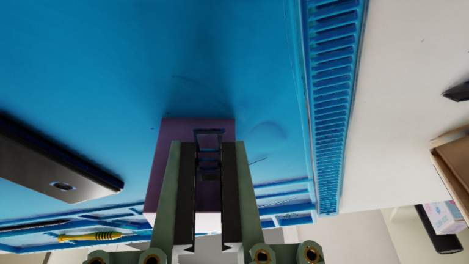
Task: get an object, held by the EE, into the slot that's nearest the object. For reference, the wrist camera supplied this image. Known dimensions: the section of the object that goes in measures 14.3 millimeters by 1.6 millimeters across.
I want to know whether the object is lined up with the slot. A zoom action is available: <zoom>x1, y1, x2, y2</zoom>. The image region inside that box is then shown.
<zoom>150, 120, 250, 220</zoom>
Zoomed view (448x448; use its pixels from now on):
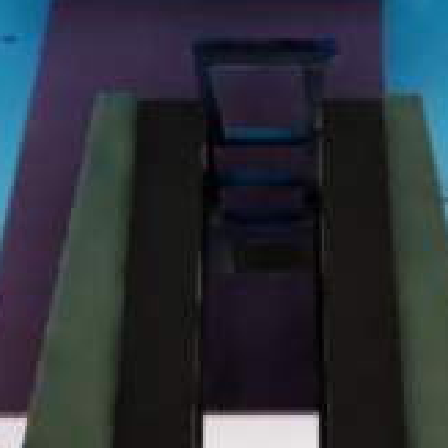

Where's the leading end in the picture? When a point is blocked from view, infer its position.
(263, 218)

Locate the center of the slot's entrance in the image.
(292, 257)

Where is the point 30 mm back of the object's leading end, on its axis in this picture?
(256, 86)

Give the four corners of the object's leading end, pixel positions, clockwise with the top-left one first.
(212, 214), (315, 213), (315, 223), (211, 224)

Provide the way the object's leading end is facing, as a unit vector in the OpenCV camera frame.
[-0.05, 0.62, 0.78]

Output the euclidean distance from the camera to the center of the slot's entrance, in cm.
15.3 cm

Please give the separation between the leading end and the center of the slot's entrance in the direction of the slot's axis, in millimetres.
2.1 mm

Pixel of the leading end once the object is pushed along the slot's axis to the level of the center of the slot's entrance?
(264, 226)

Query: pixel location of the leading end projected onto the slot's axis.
(292, 250)

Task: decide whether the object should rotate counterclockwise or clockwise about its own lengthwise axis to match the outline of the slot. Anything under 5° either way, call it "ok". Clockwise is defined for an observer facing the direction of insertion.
ok

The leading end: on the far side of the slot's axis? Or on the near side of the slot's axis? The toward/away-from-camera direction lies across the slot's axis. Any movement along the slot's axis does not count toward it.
far side

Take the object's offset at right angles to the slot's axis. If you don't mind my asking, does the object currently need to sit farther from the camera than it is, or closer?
closer

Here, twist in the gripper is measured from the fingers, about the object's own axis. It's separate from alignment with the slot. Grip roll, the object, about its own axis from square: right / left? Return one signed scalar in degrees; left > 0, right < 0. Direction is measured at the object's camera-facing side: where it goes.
1
